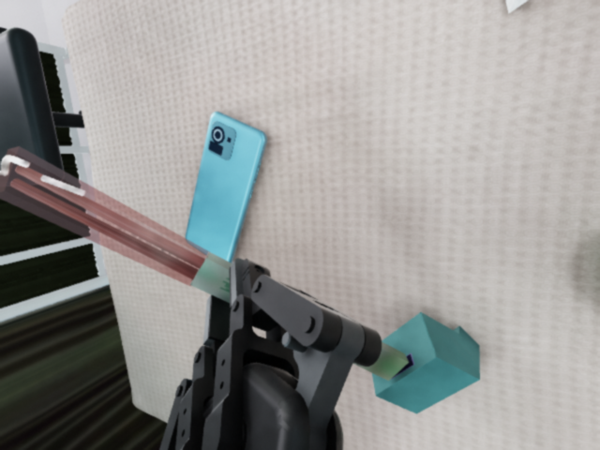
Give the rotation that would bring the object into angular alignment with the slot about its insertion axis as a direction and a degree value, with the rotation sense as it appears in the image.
clockwise 11.0 deg
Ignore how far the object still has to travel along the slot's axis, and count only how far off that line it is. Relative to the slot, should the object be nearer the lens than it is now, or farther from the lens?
Farther
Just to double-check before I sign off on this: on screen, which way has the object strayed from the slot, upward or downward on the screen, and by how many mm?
Downward, 1.8 mm
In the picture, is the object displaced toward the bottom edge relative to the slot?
Yes
